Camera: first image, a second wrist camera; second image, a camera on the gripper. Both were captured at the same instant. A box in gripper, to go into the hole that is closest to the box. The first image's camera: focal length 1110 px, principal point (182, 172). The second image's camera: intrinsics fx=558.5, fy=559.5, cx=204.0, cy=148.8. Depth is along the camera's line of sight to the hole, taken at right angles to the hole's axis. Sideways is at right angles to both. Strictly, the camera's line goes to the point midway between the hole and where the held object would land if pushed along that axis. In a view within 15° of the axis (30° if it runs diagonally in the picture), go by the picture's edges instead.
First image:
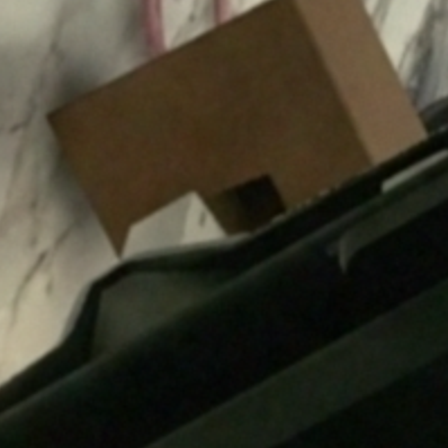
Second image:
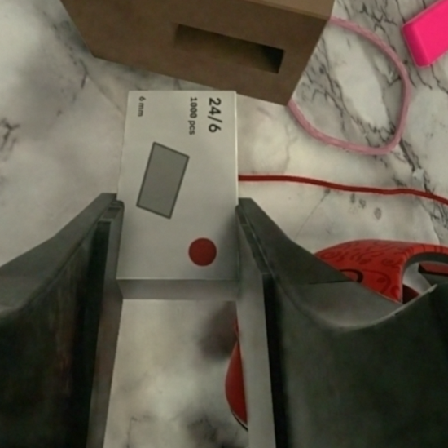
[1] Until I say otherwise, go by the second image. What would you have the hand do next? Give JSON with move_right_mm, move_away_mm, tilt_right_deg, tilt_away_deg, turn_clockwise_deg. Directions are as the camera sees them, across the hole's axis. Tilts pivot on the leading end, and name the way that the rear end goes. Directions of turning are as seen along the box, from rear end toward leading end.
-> {"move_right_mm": 7.2, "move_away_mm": -2.0, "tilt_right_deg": -11, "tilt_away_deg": 23, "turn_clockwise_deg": 2}
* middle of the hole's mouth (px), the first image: (267, 255)
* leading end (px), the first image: (203, 263)
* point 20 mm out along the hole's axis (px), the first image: (223, 293)
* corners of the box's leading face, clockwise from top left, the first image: (130, 226), (194, 190), (274, 300), (211, 333)
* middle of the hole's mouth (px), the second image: (225, 48)
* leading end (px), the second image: (183, 106)
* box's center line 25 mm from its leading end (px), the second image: (179, 181)
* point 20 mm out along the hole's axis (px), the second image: (207, 112)
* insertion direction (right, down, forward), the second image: [0.26, -0.95, 0.19]
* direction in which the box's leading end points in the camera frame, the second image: [0.01, -0.85, 0.53]
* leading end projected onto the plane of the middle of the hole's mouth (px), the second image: (200, 44)
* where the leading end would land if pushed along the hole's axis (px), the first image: (248, 227)
